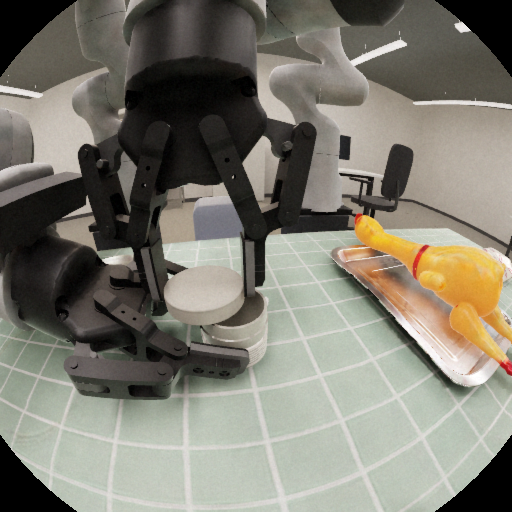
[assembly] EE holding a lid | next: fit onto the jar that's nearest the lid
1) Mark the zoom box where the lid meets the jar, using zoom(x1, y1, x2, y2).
zoom(90, 160, 320, 390)
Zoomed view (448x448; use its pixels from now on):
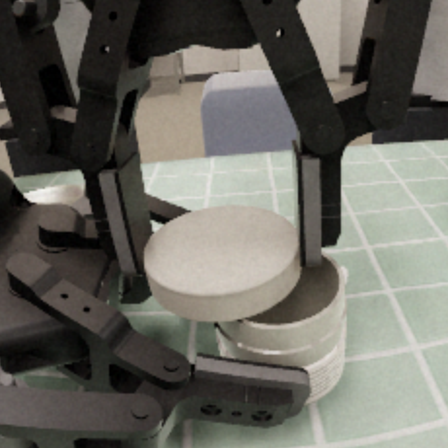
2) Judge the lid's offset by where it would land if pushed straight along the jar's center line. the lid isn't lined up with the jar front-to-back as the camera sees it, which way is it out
back, away from the camera
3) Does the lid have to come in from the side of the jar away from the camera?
Yes
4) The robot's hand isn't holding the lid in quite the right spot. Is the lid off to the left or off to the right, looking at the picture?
It's off to the left.
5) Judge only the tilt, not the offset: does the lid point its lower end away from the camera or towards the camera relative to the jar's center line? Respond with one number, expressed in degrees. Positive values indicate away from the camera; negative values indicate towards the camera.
-1
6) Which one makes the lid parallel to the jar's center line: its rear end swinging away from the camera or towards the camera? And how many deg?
1° towards
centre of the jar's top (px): [277, 279]
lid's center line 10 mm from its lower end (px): [220, 245]
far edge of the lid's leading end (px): [223, 230]
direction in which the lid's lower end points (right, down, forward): [0.01, 0.90, 0.44]
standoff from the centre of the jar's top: 1.8 mm
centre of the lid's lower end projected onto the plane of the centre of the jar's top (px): [225, 273]
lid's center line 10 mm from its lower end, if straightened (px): [220, 246]
